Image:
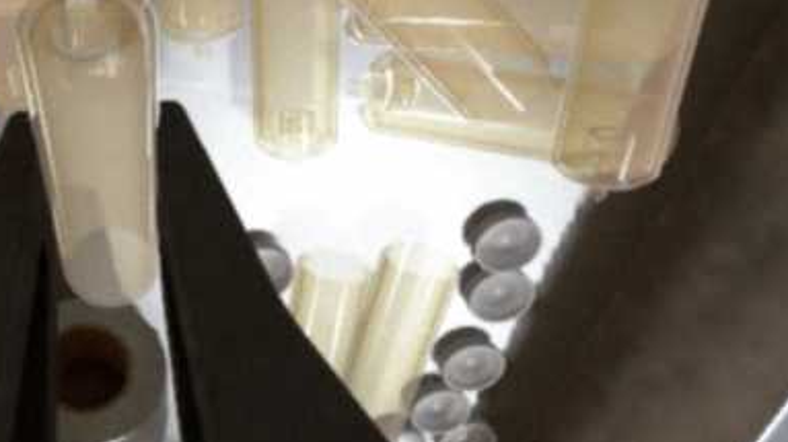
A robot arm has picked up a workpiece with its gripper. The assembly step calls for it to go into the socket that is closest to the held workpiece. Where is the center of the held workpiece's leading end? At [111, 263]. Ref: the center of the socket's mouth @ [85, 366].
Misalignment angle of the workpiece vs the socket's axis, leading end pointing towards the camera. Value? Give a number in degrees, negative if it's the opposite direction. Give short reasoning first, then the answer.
If it were straight, the workpiece would be seen about 33° from end-on
It's seen about 29° from end-on
Its tail end leans 33 - 29 = 4° nearer to the camera, so its leading end points further from the camera
Final answer: -4
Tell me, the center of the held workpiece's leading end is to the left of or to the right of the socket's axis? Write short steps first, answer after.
Leading end at [111, 263], socket at [85, 366]
Gap along the axis ≈ 25.8 mm
Pushed straight in, it lands at [120, 343]
Its miss has a component of 38.8 px to the right
Scale that way ≈ 5.73 px/mm
Offset = 38.8 / 5.73 = 6.8 mm
Final answer: right
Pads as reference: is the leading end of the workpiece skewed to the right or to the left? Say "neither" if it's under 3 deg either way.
neither
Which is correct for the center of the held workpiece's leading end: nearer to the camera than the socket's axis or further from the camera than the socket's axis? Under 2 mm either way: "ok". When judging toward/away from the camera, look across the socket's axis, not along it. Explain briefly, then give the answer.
Leading end at [111, 263], socket at [85, 366]
Gap along the axis ≈ 25.8 mm
Pushed straight in, it lands at [120, 343]
Its miss has a component of 17.6 px further from the camera
Scale that way ≈ 5.28 px/mm
Offset = 17.6 / 5.28 = 3.3 mm
Final answer: further
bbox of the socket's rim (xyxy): [41, 328, 129, 408]
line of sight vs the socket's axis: 26 deg
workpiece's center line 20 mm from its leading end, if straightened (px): [101, 180]
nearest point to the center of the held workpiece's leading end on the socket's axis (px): [69, 290]
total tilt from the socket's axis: 4 deg
